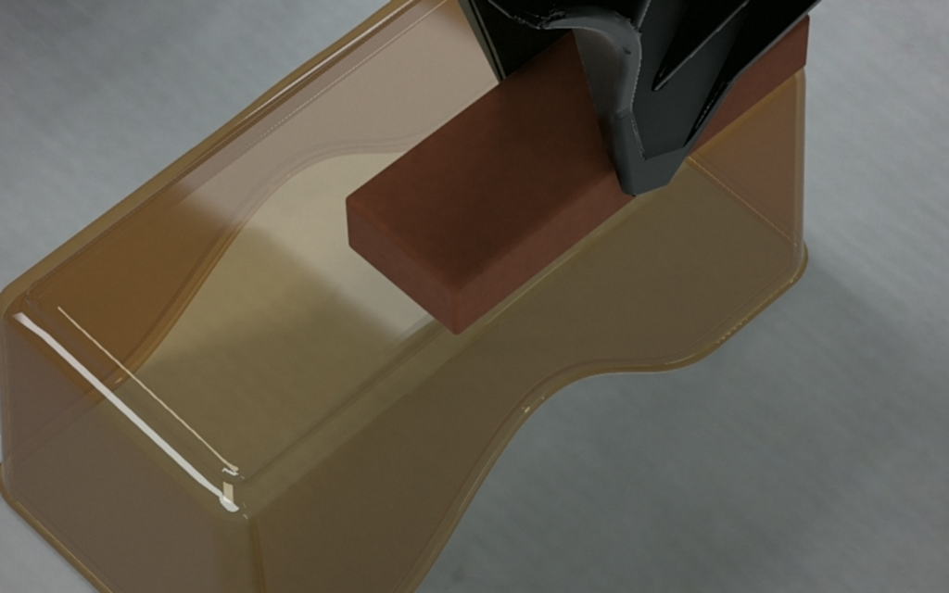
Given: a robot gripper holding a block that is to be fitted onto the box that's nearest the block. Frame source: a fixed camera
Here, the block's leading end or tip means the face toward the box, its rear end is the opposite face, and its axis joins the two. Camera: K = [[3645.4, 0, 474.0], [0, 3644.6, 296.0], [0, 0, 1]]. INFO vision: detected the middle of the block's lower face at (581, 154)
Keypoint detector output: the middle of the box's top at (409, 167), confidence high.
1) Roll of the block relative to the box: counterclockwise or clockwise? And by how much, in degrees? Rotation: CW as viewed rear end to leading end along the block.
clockwise, 1 degree
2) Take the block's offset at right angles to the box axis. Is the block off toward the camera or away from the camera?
toward the camera
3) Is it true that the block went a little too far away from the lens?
No
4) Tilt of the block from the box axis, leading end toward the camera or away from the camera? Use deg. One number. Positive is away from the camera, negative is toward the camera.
-2
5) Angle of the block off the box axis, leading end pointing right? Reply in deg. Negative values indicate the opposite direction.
2
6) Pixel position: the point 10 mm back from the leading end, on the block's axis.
(581, 120)
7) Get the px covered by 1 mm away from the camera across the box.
4.3
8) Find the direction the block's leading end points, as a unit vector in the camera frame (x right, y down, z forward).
[0.02, 0.60, 0.80]
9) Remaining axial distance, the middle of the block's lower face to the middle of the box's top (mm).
14 mm
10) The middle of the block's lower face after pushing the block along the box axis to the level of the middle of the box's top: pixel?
(578, 199)
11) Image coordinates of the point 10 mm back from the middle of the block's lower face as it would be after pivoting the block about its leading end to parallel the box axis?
(583, 121)
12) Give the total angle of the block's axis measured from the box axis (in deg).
3 degrees
